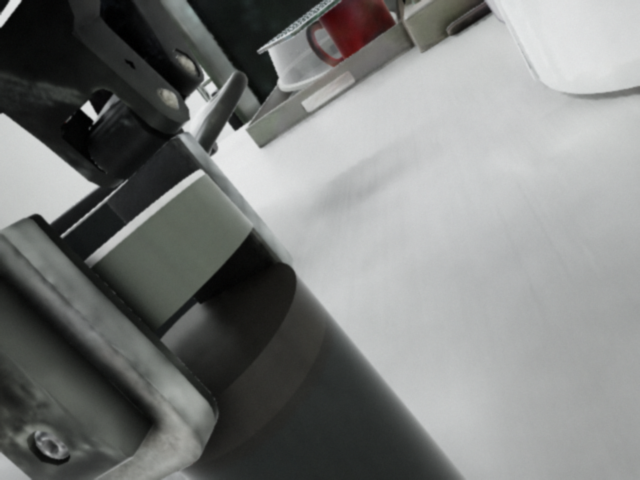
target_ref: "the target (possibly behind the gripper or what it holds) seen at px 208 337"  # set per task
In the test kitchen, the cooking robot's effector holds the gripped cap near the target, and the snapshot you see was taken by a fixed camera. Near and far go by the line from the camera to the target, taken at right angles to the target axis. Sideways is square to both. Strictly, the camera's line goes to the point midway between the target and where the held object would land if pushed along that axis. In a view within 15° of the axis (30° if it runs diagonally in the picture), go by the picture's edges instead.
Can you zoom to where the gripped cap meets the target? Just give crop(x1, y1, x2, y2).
crop(50, 120, 410, 480)
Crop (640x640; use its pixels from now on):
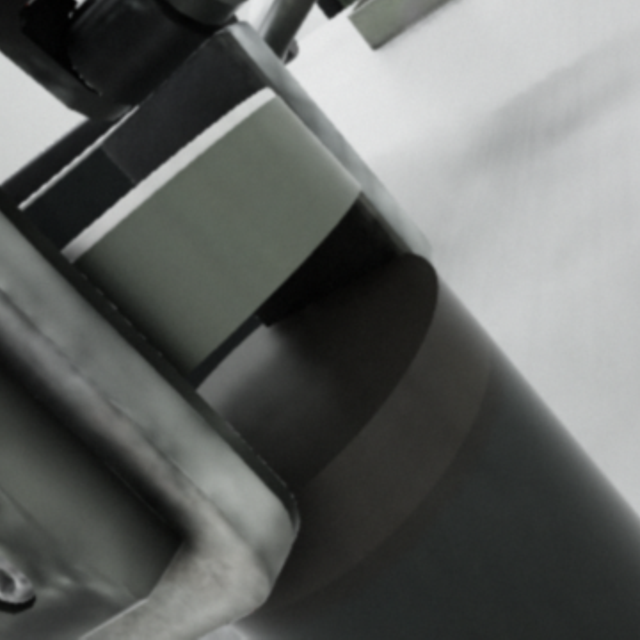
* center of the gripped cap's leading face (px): (206, 323)
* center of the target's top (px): (281, 386)
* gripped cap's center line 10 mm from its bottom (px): (132, 249)
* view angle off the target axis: 68.3°
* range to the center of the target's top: 9.7 cm
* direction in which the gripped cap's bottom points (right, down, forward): [0.65, 0.73, 0.20]
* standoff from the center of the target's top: 11 mm
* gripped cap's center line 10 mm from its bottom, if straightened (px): (134, 249)
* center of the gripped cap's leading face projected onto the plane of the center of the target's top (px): (279, 396)
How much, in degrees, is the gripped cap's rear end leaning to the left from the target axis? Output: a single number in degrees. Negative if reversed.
0.4
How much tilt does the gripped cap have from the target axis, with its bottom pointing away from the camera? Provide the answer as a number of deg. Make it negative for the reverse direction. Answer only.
-10.4
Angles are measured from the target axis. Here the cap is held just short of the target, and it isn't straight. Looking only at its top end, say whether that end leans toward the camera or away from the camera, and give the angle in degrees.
Away from the camera, 10.4°
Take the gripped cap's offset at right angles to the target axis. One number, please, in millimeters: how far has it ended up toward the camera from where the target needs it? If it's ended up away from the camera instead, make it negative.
+1 mm
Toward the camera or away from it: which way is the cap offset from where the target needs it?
Toward
